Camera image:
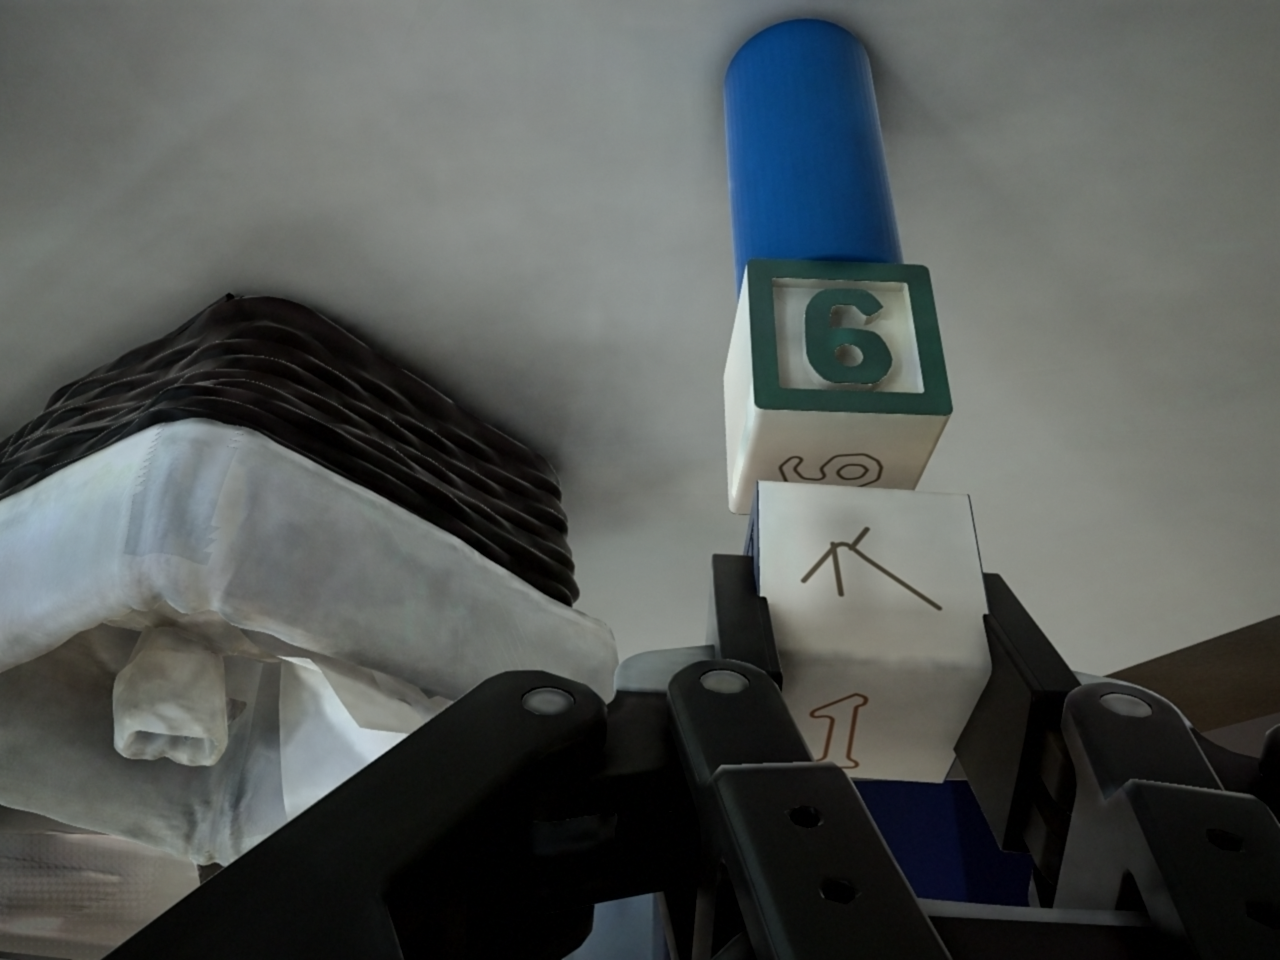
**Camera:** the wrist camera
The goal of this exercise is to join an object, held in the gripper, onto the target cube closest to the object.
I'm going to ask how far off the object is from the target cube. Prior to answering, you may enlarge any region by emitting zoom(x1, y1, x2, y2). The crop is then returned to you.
zoom(610, 320, 1090, 800)
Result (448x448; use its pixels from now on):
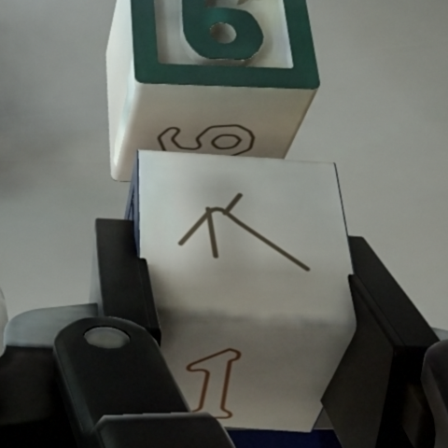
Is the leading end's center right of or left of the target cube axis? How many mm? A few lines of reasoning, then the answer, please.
Leading end at (218, 214), target cube at (209, 139)
Gap along the axis ≈ 13.6 mm
Pushed straight on, it lands at (211, 144)
Its miss has a component of 1.1 px right
Scale that way ≈ 6.01 px/mm
Offset = 1.1 / 6.01 = 0.2 mm
Answer: right, 0.2 mm
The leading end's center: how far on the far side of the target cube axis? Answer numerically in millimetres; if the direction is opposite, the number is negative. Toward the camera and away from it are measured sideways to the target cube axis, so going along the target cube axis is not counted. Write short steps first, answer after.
Leading end at (218, 214), target cube at (209, 139)
Gap along the axis ≈ 13.6 mm
Pushed straight on, it lands at (211, 144)
Its miss has a component of 5.1 px farther from the camera
Scale that way ≈ 3.14 px/mm
Offset = 5.1 / 3.14 = 1.6 mm
Answer: 1.6
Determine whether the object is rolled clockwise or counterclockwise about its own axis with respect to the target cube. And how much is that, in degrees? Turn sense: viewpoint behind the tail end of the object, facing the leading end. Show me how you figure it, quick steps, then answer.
Across its leading end, its midline runs from (125, 208) to (311, 220)
Matched to the target cube, that would run from (125, 208) to (311, 221)
So it's rolled about 1° counterclockwise
Answer: counterclockwise, 1°
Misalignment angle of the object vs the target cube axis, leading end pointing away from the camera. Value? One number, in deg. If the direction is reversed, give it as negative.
11
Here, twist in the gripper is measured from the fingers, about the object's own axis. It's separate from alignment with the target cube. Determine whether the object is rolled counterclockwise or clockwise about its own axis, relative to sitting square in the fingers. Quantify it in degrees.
0°
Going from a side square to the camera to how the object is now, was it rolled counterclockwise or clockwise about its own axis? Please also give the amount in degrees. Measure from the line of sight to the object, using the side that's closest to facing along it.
clockwise, 14°
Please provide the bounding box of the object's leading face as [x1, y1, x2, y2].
[115, 146, 335, 274]
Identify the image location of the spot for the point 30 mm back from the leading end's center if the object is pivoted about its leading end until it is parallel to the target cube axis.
(237, 393)
